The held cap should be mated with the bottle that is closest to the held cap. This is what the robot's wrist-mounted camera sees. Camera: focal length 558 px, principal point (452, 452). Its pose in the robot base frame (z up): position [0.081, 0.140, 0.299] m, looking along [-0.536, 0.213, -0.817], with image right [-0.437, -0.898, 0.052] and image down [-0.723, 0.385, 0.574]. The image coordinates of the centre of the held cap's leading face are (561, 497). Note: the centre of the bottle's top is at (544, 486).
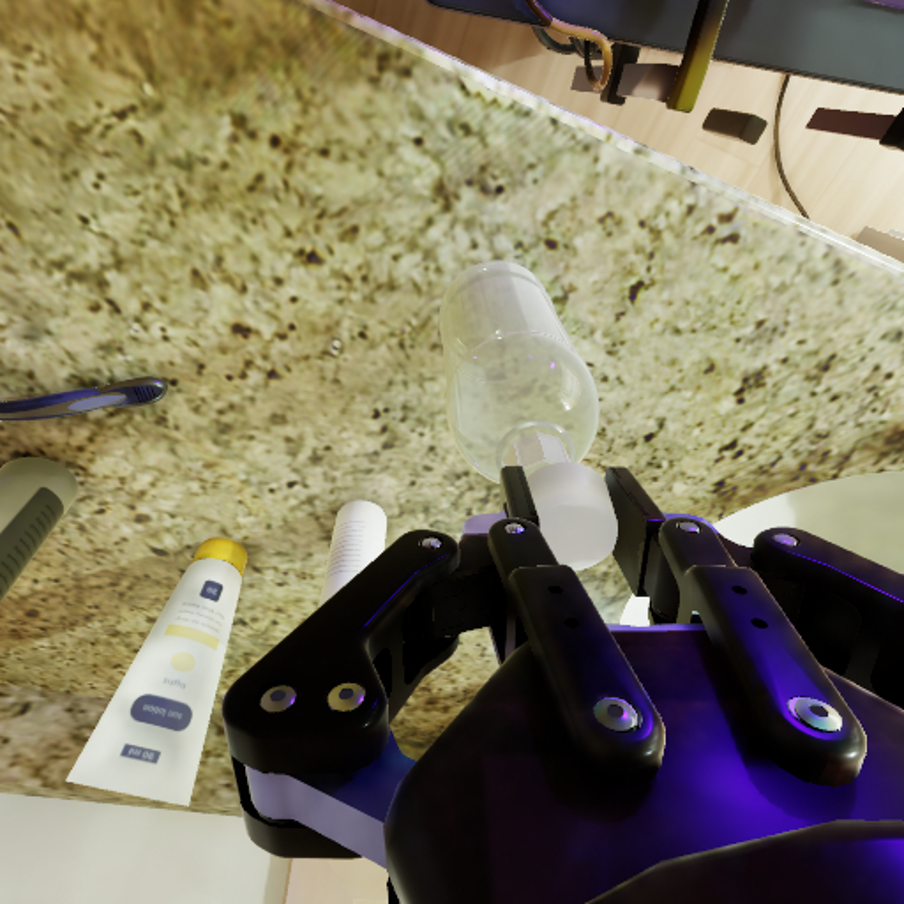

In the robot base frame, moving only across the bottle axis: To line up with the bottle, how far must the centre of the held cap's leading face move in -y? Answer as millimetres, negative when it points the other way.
-4.5

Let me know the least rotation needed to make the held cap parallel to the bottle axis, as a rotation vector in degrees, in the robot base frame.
[4, -1, 0]

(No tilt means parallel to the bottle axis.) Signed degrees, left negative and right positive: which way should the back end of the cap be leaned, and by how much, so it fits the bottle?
+4°

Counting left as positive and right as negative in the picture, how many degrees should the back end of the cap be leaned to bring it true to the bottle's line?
-4°

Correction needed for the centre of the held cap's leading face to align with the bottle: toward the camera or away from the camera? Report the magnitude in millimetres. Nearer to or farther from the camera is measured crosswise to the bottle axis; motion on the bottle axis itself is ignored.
Away, 2.1 mm

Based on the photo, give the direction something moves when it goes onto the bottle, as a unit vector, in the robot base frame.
[0.00, 0.00, -1.00]

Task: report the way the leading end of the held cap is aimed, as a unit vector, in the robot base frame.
[-0.02, -0.07, -1.00]
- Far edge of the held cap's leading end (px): (571, 529)
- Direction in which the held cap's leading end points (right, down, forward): [0.02, -0.58, 0.81]
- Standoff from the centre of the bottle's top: 9.9 mm
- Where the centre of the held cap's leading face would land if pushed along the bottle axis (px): (555, 478)
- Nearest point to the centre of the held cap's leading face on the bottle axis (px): (550, 506)
